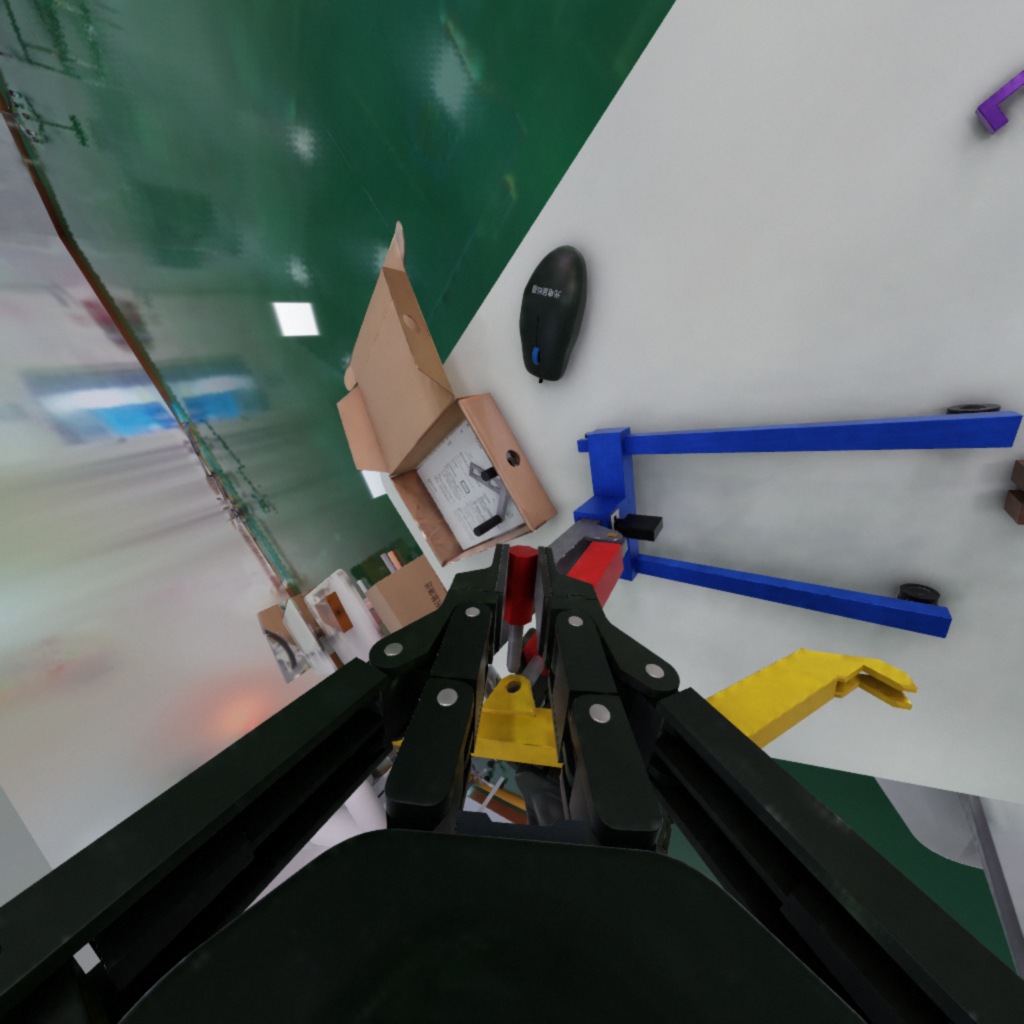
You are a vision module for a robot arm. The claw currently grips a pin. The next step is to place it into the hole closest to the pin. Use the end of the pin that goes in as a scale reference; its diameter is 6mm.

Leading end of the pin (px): (512, 669)
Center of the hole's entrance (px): (512, 685)
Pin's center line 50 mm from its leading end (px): (521, 564)
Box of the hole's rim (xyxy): [505, 680, 519, 692]
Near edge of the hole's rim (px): (514, 691)
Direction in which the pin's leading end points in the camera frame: [-0.07, 0.96, 0.26]
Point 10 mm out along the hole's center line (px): (508, 669)
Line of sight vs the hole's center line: 43°
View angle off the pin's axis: 50°
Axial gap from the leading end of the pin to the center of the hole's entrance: 11.5 mm
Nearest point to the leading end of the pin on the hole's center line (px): (508, 666)
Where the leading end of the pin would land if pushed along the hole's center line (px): (517, 689)

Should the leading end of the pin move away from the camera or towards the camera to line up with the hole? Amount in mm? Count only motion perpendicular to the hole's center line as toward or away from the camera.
Away, 2.4 mm

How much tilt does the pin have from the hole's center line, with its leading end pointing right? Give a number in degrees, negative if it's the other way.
-15

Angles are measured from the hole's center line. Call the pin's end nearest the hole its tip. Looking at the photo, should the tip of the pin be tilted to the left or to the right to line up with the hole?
To the right.

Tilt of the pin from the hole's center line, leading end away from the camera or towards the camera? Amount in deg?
Towards, 2°
